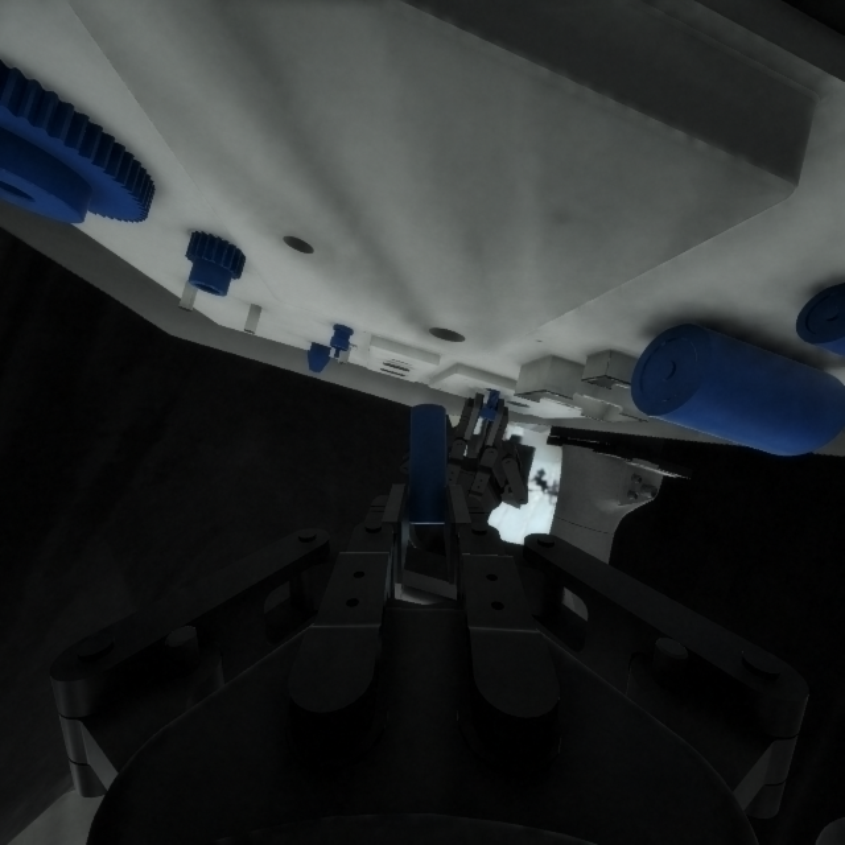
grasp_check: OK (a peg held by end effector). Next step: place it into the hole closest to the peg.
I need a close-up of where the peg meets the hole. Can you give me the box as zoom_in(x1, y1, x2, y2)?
zoom_in(290, 220, 600, 530)
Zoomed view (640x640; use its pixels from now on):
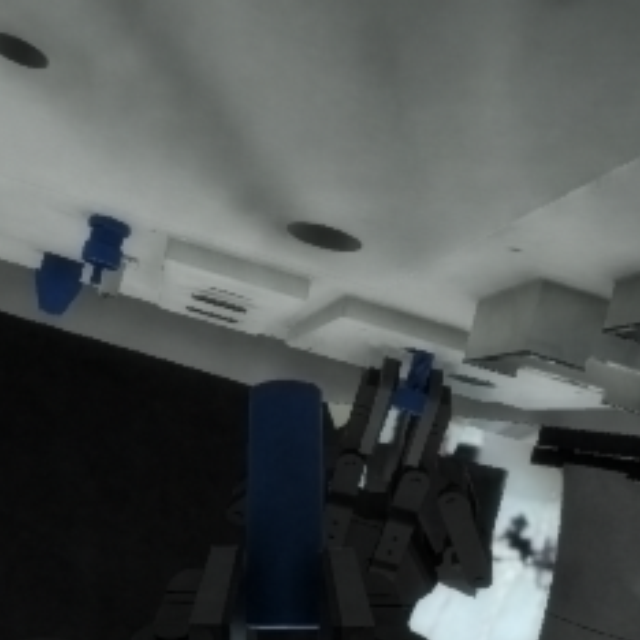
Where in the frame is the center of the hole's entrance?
[324, 238]
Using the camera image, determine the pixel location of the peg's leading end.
[285, 390]
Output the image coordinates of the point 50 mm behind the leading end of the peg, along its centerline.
[283, 626]
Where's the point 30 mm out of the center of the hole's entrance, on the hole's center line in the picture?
[289, 372]
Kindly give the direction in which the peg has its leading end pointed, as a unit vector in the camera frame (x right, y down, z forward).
[0.01, -0.96, 0.28]
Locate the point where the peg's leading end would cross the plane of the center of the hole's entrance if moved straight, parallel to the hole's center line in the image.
[324, 244]
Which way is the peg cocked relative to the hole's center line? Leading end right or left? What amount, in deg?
Left, 13°
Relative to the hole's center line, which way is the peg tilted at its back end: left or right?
Right
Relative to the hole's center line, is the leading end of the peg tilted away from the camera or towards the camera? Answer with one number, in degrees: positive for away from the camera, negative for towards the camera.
15
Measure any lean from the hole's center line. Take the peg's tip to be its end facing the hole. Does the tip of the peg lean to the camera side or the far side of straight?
It leans to the far side, by 15°.
